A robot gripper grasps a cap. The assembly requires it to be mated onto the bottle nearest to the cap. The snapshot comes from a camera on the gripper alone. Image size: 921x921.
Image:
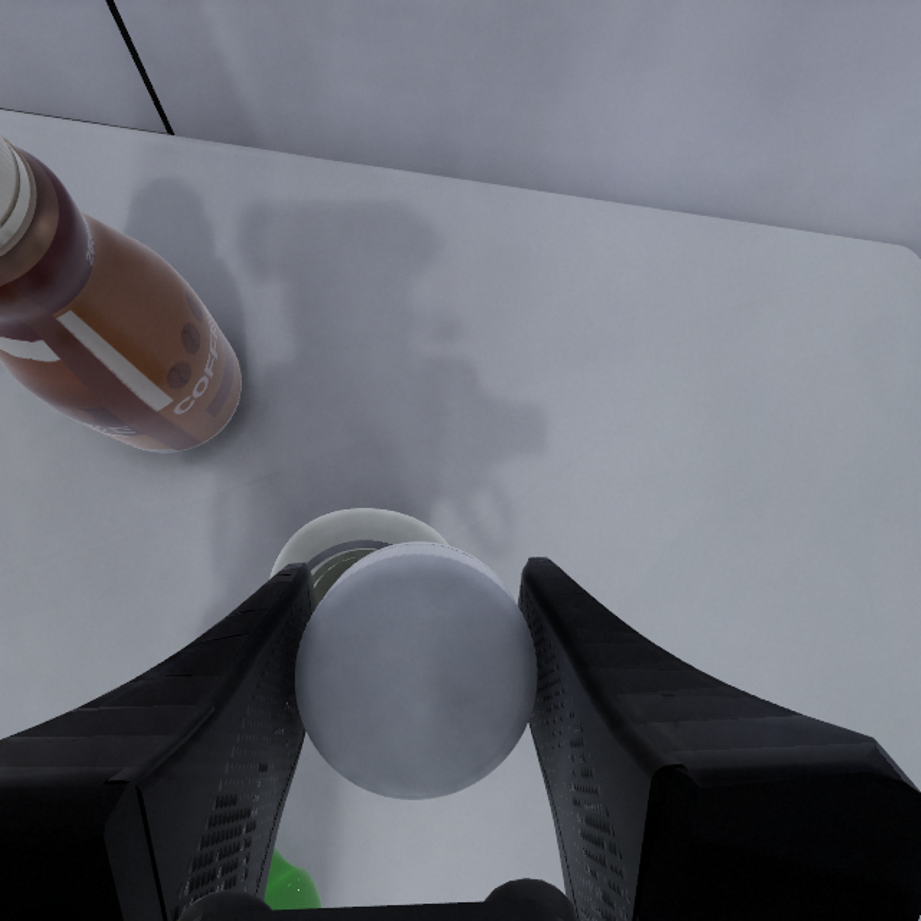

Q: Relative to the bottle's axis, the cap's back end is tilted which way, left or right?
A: left
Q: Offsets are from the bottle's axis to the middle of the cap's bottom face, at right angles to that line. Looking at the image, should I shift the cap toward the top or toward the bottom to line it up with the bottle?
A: Shift it toward the top of the image.
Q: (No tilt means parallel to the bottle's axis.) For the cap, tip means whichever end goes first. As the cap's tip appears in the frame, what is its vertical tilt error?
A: Tip tilted up
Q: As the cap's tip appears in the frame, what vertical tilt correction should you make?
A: Tip tilted down
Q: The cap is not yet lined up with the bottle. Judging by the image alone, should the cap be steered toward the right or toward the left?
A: Toward the left
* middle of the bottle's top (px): (363, 624)
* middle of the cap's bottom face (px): (419, 648)
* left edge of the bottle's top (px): (276, 625)
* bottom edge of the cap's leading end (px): (418, 756)
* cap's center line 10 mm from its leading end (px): (418, 664)
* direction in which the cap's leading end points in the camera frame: [-0.05, 0.03, 1.00]
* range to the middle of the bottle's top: 13.1 cm
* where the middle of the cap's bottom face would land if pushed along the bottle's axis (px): (415, 640)
